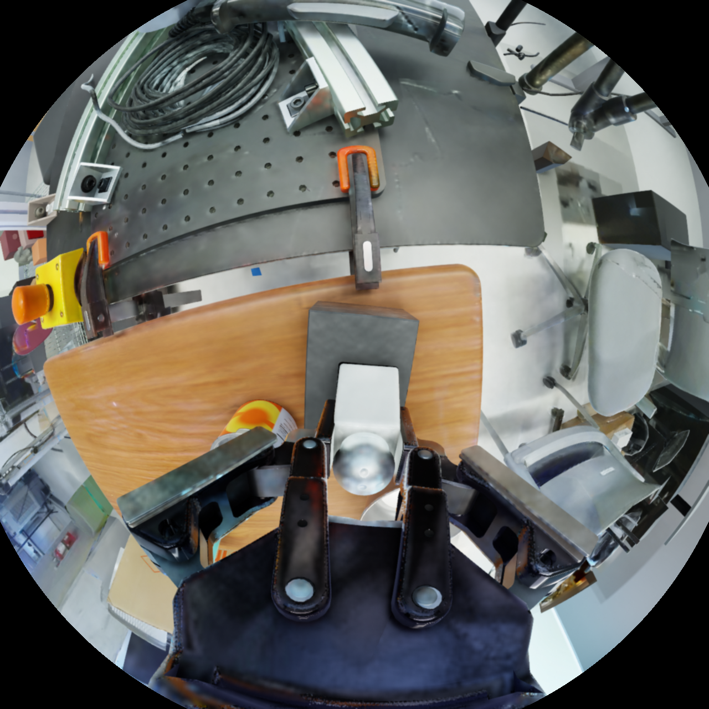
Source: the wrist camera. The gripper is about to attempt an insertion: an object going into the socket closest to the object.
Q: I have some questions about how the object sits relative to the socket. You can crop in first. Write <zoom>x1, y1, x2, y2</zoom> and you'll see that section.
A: <zoom>240, 300, 470, 530</zoom>
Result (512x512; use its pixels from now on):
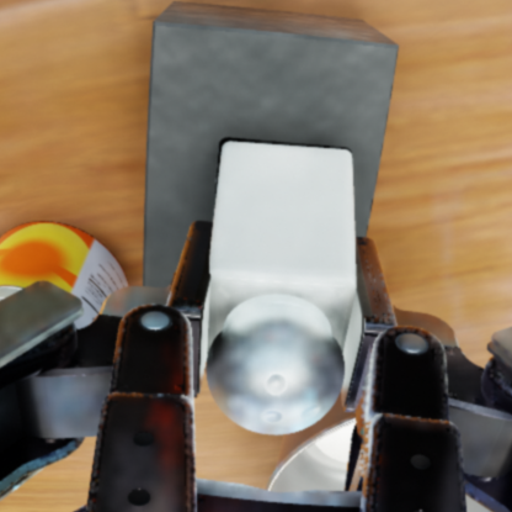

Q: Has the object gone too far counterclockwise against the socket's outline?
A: Yes

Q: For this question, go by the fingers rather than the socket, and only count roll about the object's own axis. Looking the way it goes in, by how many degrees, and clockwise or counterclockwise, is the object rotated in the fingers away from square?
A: It's rotated 2° counterclockwise away from square.

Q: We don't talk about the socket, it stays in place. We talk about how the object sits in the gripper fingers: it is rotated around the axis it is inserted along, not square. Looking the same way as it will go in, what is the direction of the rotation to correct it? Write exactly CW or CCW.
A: CW

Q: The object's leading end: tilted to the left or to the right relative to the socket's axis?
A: Right

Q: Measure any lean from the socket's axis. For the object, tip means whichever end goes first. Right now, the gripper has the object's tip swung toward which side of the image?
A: Right

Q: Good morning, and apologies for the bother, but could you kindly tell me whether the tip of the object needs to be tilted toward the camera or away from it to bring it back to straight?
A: Away

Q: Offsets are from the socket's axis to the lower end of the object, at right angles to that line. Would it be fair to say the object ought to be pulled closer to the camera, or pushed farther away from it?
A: pushed

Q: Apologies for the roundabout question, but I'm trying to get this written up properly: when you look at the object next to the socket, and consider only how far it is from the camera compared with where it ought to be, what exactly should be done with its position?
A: Move it farther from the camera

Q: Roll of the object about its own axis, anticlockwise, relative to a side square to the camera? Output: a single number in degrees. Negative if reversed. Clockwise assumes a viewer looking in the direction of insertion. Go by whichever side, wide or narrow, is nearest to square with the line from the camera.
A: -2

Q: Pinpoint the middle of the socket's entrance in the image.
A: (279, 203)

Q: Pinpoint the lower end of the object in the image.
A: (283, 201)

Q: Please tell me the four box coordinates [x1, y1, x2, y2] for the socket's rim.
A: [210, 136, 353, 263]

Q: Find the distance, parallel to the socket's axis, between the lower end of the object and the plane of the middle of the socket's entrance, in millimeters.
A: 3.8 mm

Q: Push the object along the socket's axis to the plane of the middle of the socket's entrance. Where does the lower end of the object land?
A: (282, 195)
